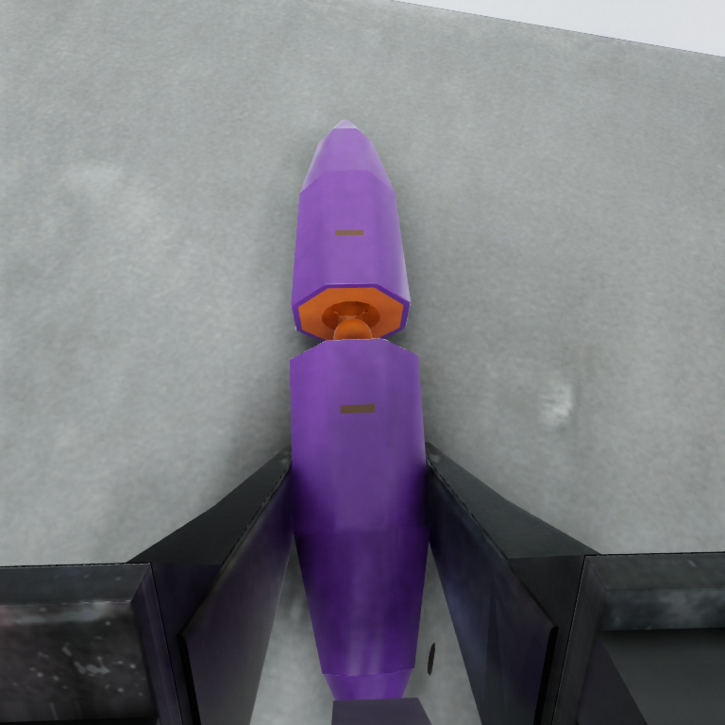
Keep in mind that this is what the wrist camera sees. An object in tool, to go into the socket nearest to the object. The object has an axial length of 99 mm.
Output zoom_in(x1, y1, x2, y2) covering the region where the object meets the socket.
zoom_in(280, 250, 460, 430)
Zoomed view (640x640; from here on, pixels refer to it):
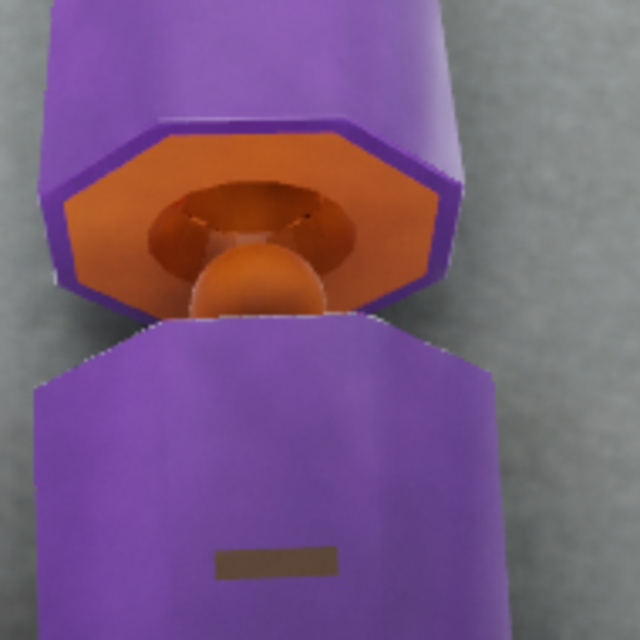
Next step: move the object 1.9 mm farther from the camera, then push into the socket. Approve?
Yes. It's already straight, so go ahead.
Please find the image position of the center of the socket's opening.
(252, 238)
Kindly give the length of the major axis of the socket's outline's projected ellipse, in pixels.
199 px
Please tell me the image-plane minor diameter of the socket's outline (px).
104 px
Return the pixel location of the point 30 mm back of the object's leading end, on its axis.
(272, 601)
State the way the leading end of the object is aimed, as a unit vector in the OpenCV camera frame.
[-0.05, -0.90, 0.43]
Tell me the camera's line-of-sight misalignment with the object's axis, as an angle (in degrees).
60°
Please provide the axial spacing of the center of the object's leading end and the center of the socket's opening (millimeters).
2.5 mm
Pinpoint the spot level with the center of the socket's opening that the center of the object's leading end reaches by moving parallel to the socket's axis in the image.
(255, 226)
